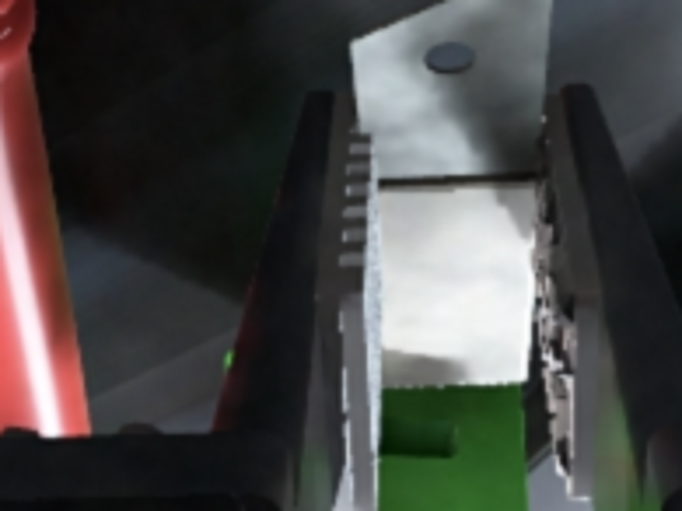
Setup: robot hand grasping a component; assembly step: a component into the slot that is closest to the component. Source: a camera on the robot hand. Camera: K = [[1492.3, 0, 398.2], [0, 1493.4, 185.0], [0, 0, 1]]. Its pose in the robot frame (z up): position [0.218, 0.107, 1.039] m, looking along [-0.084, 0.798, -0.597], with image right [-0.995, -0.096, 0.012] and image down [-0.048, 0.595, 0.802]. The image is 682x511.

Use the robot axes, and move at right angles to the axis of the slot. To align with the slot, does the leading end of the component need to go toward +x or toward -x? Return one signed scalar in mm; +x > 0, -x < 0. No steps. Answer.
9
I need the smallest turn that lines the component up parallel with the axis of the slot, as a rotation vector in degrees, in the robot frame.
[4, 0, -6]
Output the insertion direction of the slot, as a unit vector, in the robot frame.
[0.00, 1.00, 0.00]
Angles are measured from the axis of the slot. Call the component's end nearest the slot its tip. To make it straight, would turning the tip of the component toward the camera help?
Yes
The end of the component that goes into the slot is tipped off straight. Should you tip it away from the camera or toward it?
toward
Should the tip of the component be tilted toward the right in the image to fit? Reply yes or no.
no
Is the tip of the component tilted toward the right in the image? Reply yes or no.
yes
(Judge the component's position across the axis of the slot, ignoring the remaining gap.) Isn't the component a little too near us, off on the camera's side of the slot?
No
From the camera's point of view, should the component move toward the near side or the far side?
Toward the near side.
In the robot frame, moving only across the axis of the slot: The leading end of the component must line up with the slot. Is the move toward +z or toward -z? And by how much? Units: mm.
4 mm +z
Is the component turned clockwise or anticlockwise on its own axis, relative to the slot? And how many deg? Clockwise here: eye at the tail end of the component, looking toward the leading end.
2 degrees anticlockwise
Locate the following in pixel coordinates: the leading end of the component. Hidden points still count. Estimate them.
(449, 380)
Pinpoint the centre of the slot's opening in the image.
(374, 436)
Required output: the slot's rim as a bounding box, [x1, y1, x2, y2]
[289, 413, 459, 458]
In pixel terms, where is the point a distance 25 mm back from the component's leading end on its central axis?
(453, 291)
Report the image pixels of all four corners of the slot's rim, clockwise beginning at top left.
(290, 413), (458, 420), (459, 458), (289, 452)
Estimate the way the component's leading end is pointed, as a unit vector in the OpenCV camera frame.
[0.01, 0.53, 0.85]
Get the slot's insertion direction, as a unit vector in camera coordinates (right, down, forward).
[-0.10, 0.60, 0.80]
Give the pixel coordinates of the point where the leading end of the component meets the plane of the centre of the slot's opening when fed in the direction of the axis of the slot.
(442, 410)
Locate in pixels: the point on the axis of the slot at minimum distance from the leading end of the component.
(380, 406)
